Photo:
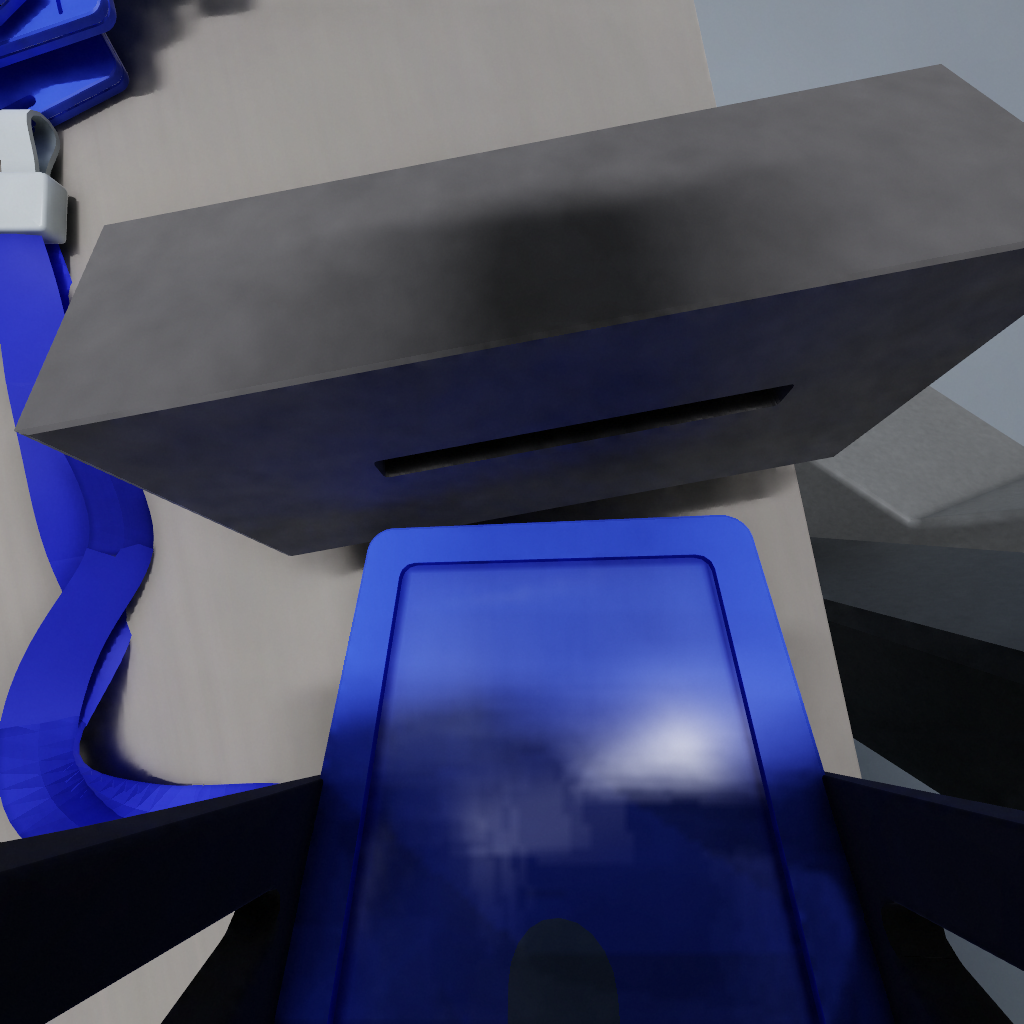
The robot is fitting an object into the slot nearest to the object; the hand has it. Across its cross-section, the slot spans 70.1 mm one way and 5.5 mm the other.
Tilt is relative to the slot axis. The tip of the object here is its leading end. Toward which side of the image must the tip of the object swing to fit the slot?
Left
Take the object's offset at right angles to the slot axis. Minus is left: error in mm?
-9.7 mm
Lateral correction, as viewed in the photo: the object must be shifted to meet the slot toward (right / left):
Right
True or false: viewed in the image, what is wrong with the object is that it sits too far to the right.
False
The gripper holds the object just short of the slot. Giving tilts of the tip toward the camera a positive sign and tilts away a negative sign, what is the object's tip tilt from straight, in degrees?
-7°
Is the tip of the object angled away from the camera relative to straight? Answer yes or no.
yes
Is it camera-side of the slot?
No.
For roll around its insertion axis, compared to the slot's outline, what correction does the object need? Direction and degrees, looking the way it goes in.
Clockwise 2°
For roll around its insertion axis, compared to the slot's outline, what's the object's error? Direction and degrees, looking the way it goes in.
Counterclockwise 2°
